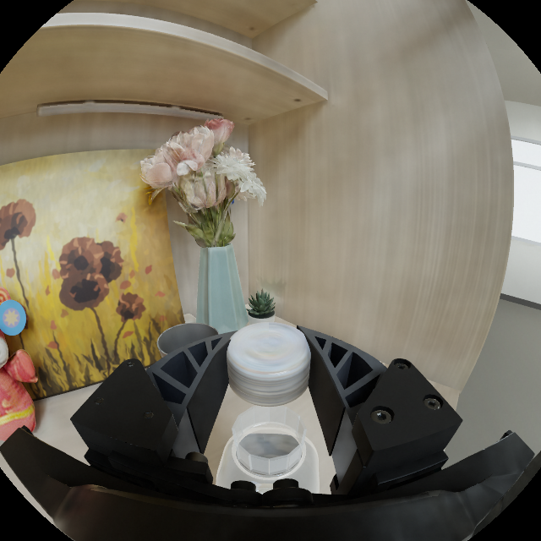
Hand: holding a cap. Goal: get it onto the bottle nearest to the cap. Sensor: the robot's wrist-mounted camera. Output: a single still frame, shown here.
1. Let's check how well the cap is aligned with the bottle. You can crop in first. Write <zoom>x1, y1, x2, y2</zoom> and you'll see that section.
<zoom>160, 310, 340, 490</zoom>
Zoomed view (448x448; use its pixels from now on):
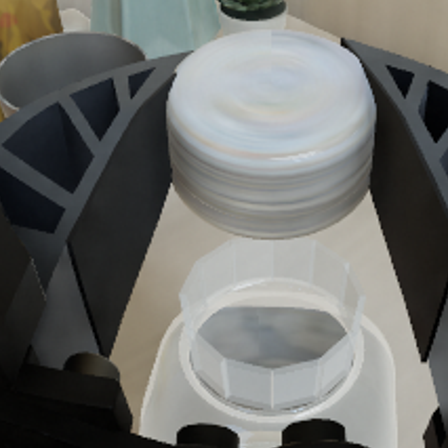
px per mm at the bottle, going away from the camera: 4.0
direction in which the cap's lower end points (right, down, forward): [0.00, 0.94, 0.35]
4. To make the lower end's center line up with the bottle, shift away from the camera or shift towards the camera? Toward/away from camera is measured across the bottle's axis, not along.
towards
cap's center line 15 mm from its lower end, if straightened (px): [272, 103]
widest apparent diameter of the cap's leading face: 205 px
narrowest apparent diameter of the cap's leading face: 144 px
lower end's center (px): [271, 161]
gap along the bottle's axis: 17 mm
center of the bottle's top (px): [272, 298]
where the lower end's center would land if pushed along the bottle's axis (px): [271, 217]
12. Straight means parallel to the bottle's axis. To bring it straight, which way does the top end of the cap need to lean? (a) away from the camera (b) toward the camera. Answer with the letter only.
a
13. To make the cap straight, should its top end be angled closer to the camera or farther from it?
It should be angled farther from the camera.
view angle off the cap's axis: 43°
